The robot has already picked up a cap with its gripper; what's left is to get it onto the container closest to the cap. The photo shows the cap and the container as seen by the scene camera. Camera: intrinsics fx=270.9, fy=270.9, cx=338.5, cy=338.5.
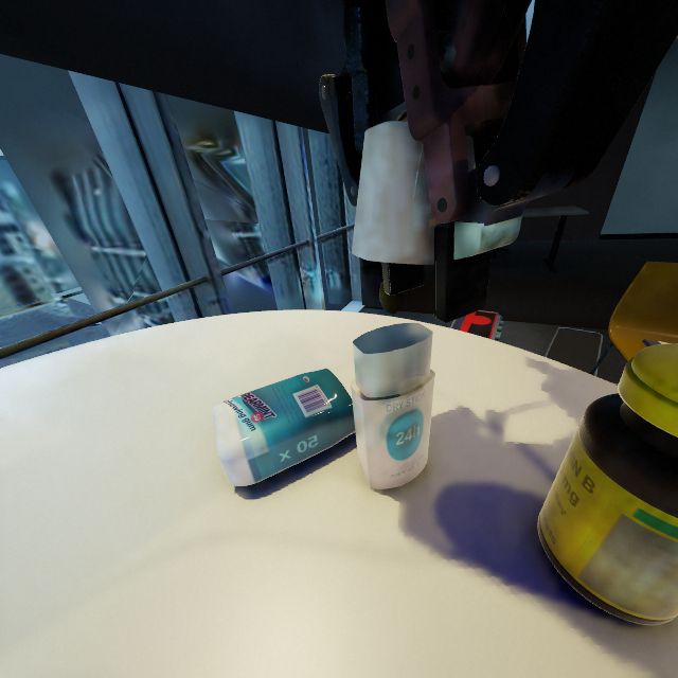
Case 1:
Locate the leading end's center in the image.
(404, 257)
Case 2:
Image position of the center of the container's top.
(393, 336)
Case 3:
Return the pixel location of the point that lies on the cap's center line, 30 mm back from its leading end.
(419, 177)
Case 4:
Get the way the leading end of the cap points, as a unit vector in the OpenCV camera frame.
[-0.09, 0.89, 0.45]
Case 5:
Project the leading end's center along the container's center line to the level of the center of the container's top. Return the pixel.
(403, 334)
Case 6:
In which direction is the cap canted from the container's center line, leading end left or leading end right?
Left
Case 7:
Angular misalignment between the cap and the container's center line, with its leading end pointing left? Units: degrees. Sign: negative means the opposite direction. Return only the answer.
10
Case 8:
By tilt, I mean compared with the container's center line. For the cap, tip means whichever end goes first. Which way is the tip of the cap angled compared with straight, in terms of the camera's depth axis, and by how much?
Toward the camera, 4°
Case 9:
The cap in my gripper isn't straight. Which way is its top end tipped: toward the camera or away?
Away from the camera.
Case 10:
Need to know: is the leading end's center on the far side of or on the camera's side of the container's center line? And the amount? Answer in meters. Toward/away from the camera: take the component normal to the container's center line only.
Far side, 0.002 m
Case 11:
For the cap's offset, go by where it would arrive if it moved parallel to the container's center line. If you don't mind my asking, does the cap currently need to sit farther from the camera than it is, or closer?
closer
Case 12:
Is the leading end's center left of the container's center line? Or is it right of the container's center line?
Right
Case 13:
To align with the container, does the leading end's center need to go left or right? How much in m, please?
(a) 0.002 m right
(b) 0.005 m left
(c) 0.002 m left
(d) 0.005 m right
b
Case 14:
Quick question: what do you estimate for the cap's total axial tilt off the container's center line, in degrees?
11 degrees
